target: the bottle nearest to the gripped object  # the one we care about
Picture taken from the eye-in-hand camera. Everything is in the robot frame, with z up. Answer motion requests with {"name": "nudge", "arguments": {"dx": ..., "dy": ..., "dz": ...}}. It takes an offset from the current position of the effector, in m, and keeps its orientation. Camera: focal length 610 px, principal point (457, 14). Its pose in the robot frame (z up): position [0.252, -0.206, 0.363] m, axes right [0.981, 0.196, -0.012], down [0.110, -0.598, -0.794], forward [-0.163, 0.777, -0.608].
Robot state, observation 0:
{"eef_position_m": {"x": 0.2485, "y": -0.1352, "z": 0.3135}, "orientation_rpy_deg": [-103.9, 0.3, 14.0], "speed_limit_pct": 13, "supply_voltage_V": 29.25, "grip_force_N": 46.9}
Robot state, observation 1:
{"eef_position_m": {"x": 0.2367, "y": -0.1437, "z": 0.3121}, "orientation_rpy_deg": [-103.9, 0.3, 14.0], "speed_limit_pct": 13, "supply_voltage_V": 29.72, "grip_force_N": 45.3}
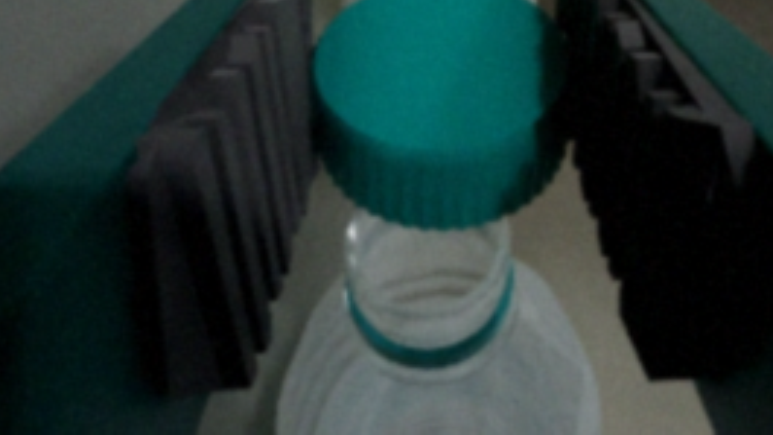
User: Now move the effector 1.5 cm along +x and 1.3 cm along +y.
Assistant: {"name": "nudge", "arguments": {"dx": 0.0150, "dy": 0.0130, "dz": 0.0000}}

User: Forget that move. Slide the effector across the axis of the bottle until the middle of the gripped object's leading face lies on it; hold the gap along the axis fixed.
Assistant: {"name": "nudge", "arguments": {"dx": -0.0047, "dy": 0.0043, "dz": 0.0000}}

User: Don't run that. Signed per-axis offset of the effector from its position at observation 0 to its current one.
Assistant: {"x": -0.0118, "y": -0.0085, "z": -0.0014}
